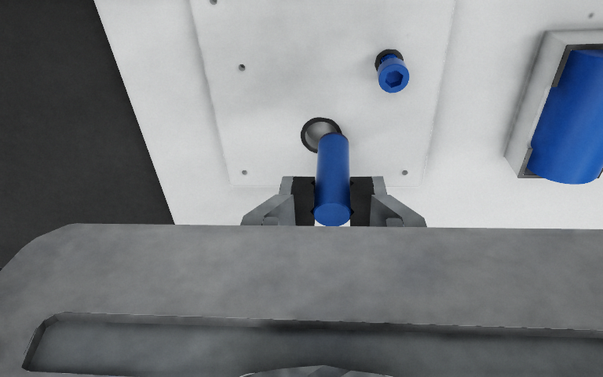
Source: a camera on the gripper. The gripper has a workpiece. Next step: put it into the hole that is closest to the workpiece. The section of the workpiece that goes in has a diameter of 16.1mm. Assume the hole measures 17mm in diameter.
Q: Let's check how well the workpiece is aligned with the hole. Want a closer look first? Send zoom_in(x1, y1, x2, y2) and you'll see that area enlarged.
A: zoom_in(270, 100, 420, 250)
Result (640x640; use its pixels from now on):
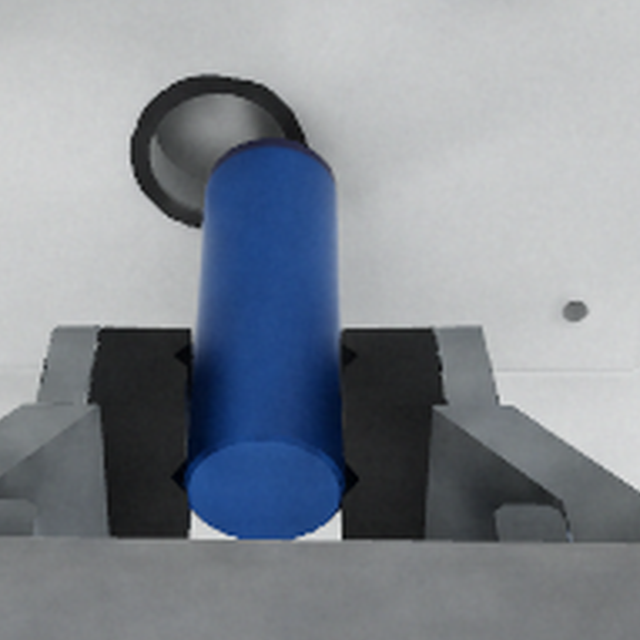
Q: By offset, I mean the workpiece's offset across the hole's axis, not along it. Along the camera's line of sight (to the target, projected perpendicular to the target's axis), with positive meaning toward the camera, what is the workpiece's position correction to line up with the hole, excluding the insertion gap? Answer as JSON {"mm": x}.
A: {"mm": 2.4}
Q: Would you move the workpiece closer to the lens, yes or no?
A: Yes
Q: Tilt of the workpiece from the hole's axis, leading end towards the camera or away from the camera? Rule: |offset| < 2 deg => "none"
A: towards
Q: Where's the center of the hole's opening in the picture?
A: (218, 156)
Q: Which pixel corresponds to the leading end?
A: (271, 190)
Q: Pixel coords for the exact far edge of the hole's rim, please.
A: (216, 216)
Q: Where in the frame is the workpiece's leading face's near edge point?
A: (274, 135)
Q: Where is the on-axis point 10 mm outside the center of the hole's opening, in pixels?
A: (215, 198)
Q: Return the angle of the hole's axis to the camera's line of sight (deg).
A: 30 deg
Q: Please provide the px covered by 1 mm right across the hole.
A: 8.1
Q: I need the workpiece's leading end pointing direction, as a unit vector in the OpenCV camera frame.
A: [0.08, -0.68, 0.73]
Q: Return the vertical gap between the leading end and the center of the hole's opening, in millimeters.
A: 3.5 mm
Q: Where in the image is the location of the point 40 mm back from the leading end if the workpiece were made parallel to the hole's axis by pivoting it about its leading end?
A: (266, 392)
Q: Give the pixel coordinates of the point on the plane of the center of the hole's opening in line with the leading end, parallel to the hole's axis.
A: (271, 175)
